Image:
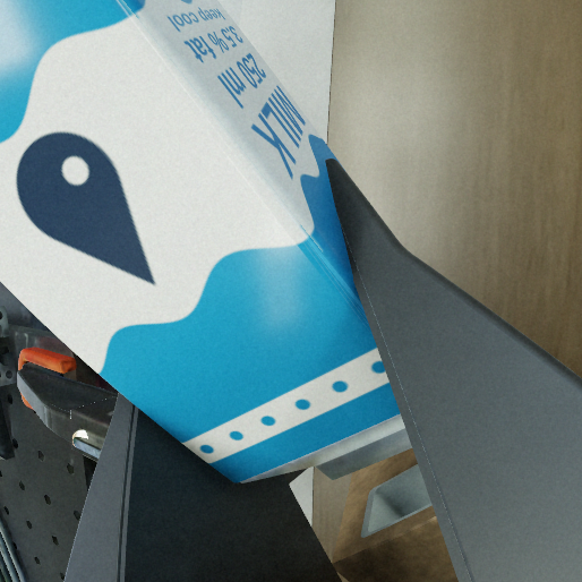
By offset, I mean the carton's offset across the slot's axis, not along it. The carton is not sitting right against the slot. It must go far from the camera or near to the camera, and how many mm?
Far from the camera, by 6.2 mm.

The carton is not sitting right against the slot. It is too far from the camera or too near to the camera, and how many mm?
Too near to the camera, by 6.2 mm.

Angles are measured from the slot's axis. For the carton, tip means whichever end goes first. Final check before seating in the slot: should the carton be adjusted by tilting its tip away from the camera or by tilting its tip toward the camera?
It should be adjusted by tilting its tip 19.0° toward the camera.

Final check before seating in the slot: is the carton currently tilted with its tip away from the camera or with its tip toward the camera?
It is tilted with its tip 19.0° away from the camera.
